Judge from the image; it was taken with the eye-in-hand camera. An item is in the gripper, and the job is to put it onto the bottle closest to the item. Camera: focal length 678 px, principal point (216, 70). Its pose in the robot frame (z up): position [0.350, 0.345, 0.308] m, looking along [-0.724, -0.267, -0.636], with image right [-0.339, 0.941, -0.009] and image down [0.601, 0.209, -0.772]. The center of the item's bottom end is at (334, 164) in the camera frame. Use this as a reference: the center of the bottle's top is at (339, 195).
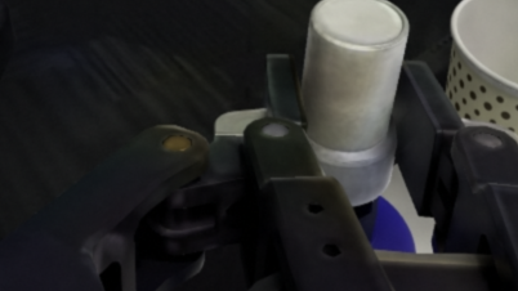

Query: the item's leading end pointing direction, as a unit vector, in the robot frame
[0.00, -0.02, -1.00]
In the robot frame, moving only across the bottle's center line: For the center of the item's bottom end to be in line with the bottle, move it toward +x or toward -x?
-x
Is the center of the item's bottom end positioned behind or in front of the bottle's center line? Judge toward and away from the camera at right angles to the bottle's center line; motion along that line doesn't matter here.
in front
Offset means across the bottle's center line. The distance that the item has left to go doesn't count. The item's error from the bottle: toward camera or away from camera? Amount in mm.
Toward camera, 7.3 mm.
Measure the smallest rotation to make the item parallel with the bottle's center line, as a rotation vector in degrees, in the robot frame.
[1, 0, 0]
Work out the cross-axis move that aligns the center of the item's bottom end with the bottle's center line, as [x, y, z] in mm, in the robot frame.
[-7.5, 1.9, 0.0]
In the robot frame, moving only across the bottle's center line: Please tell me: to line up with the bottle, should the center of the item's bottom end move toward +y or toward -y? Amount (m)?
0.0019 m +y
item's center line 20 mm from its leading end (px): (344, 108)
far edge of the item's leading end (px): (341, 127)
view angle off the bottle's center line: 41°
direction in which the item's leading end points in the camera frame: [-0.01, 0.77, 0.64]
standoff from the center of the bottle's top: 0.0200 m
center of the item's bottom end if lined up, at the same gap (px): (347, 146)
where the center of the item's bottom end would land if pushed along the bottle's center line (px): (327, 213)
